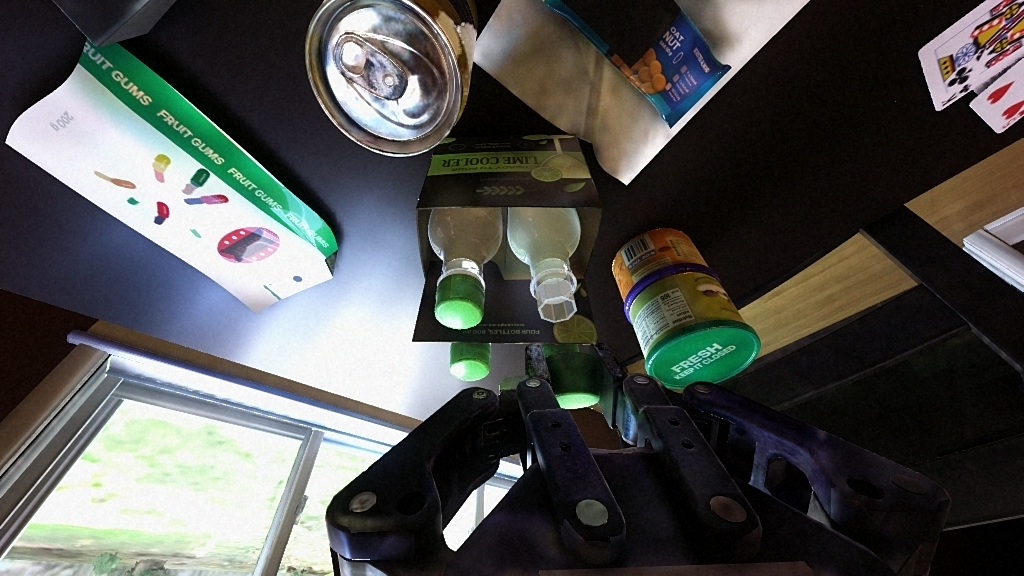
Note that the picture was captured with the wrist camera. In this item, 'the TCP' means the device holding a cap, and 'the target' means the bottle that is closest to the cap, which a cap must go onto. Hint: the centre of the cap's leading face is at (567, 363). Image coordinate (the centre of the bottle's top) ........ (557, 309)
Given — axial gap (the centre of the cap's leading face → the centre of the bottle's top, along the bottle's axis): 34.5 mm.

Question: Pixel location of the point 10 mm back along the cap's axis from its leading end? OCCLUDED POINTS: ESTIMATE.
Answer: (569, 384)
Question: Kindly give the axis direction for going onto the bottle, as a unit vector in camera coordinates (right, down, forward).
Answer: [-0.04, -0.70, 0.71]
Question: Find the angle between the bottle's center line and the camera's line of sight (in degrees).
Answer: 49
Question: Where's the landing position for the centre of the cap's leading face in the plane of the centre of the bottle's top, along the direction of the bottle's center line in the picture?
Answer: (557, 307)
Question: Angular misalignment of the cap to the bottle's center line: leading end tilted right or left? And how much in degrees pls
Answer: 3 degrees right
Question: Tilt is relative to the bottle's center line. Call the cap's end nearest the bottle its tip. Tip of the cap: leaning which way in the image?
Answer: Right
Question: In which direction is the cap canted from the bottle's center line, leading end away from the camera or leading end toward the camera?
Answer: Toward
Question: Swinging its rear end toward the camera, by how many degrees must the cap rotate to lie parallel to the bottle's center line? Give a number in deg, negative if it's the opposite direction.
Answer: +12
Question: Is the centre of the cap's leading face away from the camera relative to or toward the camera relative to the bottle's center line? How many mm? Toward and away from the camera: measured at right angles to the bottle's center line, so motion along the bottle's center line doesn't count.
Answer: 2.2 mm toward
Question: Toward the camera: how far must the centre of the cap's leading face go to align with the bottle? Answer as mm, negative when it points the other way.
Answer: -2.2
